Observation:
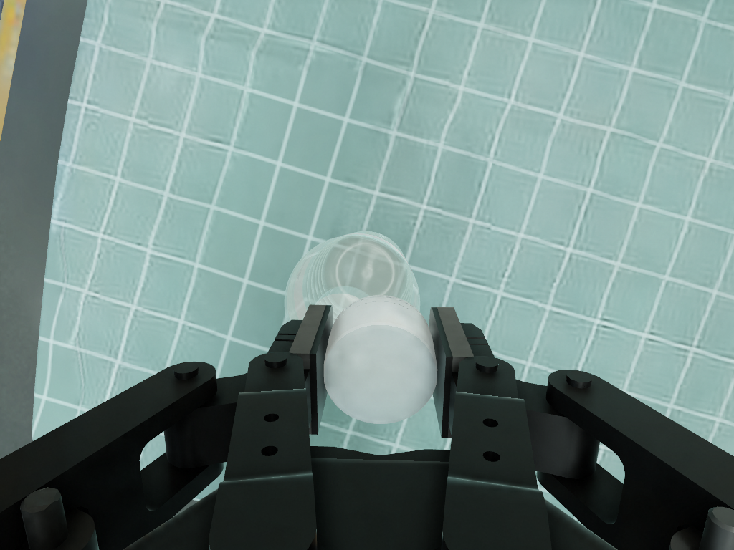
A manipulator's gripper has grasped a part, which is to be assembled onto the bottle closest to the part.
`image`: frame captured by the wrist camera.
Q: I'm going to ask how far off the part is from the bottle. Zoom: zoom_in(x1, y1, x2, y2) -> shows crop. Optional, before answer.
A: zoom_in(210, 140, 510, 440)
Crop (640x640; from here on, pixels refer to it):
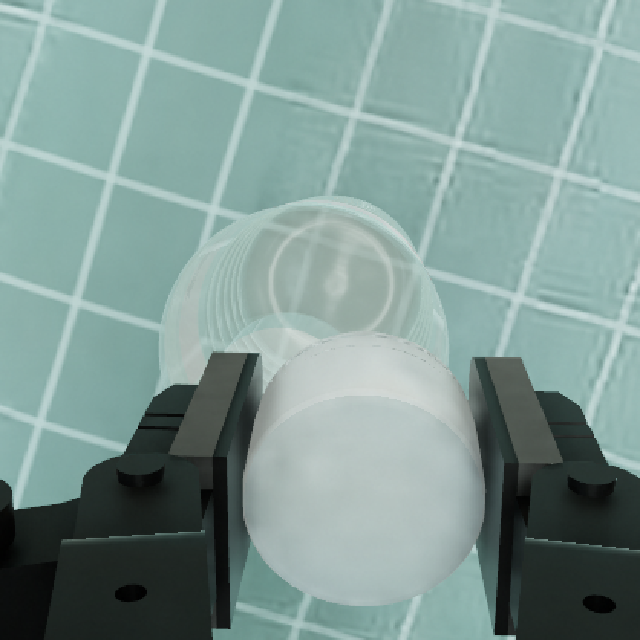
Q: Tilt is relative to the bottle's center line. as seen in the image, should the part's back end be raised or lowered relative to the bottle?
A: it should be raised.
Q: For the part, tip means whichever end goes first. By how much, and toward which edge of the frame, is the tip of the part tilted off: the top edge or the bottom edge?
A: 13° toward the top edge
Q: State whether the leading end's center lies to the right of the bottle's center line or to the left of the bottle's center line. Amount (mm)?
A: 14.7 mm right
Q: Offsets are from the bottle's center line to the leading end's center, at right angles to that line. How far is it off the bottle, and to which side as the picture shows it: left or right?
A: 14.7 mm to the right
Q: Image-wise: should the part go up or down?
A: Down
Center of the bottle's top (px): (279, 404)
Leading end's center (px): (364, 431)
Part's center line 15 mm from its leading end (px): (363, 482)
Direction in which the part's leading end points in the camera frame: [0.03, -0.32, 0.95]
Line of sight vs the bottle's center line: 13°
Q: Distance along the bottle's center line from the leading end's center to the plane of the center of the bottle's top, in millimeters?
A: Hard to tell when looking along the axis: probably 24 to 44 mm. A look from the side would settle it.
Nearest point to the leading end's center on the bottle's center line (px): (261, 445)
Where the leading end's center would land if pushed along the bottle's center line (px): (366, 392)
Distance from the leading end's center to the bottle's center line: 14.9 mm
